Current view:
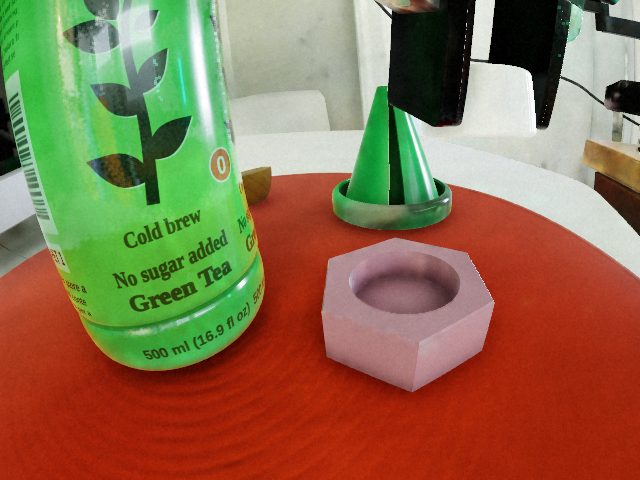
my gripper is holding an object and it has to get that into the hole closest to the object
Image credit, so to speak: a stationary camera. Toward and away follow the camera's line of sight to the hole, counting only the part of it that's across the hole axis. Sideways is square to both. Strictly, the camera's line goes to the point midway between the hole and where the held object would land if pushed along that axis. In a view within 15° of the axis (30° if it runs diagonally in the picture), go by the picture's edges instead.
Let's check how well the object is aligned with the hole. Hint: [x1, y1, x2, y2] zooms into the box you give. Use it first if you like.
[270, 40, 630, 400]
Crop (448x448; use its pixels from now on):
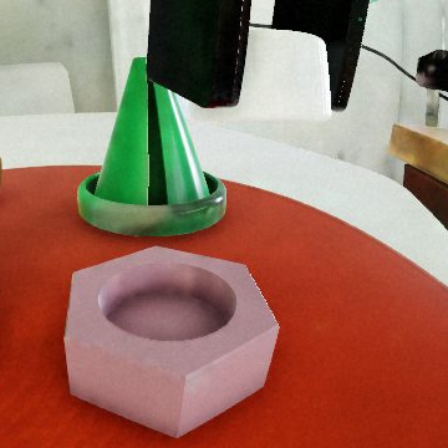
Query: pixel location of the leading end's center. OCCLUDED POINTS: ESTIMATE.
(259, 119)
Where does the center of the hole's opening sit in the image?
(168, 296)
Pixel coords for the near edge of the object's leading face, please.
(267, 120)
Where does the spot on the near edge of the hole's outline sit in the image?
(156, 340)
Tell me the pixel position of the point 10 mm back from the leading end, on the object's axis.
(256, 71)
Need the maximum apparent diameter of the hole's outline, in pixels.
138
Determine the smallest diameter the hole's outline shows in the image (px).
78
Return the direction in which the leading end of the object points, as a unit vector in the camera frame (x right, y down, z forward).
[0.11, 0.95, 0.30]
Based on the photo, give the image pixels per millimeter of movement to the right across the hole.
4.3
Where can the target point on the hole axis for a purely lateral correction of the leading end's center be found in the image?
(170, 122)
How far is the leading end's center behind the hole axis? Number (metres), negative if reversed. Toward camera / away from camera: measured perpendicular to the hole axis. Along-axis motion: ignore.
0.0083
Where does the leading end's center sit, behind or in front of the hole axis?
behind
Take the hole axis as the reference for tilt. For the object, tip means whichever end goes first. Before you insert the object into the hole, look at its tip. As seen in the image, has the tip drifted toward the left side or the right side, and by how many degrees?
The right side, 4 degrees
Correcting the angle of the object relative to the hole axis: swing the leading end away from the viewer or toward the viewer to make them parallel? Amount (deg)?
8° away
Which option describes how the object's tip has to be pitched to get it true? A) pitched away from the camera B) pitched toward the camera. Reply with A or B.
A
